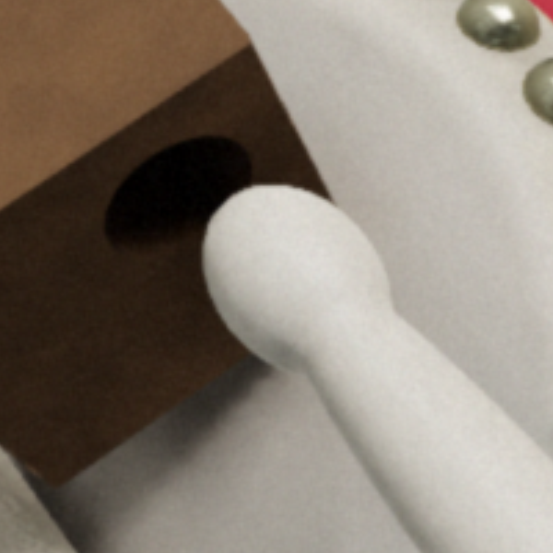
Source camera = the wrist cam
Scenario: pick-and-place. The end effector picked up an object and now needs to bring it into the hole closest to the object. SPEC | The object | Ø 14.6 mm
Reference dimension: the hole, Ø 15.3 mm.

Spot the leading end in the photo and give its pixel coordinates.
(235, 207)
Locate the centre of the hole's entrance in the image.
(179, 198)
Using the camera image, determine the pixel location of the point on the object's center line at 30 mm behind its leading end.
(431, 442)
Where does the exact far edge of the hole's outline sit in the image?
(209, 235)
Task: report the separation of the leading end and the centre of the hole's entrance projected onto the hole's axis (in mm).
6.5 mm
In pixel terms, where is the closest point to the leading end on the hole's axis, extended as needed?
(217, 247)
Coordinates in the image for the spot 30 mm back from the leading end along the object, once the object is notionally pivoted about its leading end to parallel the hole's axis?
(426, 447)
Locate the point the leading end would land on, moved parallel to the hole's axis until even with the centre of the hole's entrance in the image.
(196, 158)
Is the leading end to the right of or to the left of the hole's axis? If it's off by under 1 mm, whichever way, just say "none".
right
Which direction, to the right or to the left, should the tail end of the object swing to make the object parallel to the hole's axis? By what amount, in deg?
left, 1°
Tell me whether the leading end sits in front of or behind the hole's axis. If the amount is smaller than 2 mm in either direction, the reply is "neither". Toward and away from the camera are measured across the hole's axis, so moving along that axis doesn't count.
in front
